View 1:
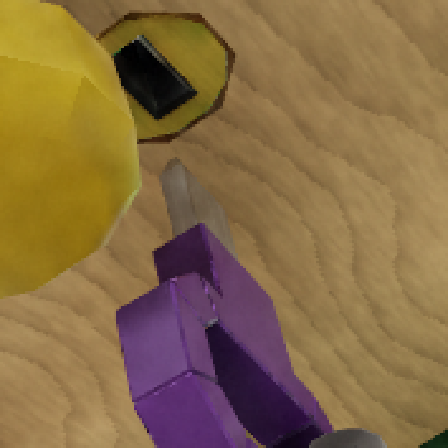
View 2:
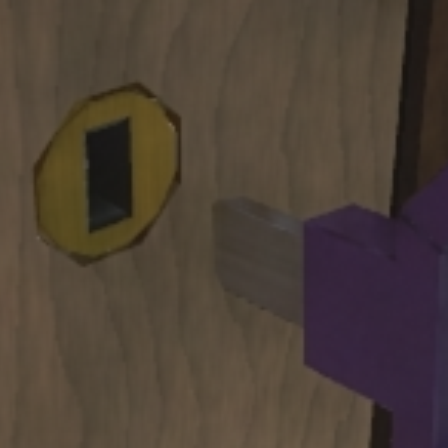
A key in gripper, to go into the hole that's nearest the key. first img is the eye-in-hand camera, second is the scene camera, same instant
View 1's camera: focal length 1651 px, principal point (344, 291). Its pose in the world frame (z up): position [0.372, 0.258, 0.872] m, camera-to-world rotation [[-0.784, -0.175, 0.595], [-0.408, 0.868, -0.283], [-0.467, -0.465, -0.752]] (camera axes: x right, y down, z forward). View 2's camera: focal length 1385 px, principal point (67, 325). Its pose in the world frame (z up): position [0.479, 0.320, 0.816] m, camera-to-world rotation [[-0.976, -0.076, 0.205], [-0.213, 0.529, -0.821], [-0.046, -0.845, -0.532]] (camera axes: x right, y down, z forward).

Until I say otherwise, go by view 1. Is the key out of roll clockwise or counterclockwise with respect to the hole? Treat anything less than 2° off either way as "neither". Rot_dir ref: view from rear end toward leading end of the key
neither
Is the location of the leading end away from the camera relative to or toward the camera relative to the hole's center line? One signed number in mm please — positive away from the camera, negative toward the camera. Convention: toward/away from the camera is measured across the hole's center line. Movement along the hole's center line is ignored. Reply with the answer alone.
-0.2
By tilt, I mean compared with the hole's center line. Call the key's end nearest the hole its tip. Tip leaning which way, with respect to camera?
Away from the camera.
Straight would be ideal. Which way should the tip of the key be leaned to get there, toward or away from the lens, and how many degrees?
Toward the lens, 6.1°
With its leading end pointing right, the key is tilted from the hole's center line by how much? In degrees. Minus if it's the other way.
3.7
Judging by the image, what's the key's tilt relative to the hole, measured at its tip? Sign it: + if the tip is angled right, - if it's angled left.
3.7°
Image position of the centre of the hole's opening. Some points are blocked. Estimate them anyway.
(149, 79)
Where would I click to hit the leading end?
(188, 180)
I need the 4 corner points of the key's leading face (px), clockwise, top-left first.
(158, 161), (177, 150), (218, 197), (200, 208)
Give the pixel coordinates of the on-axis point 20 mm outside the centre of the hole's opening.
(193, 200)
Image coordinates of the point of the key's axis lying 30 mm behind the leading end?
(240, 379)
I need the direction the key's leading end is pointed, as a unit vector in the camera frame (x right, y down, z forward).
[-0.23, -0.68, 0.70]
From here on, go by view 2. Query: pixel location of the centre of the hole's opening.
(108, 175)
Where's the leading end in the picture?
(217, 236)
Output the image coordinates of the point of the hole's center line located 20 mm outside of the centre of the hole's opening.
(234, 250)
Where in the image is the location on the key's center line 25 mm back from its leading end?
(409, 322)
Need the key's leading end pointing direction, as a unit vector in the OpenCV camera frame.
[-0.54, -0.33, 0.77]
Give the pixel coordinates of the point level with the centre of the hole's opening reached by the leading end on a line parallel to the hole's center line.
(111, 173)
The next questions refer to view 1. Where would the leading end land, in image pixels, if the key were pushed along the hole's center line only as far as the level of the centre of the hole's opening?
(151, 77)
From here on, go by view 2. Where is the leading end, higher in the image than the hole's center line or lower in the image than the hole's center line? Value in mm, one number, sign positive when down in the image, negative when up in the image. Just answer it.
-0.3
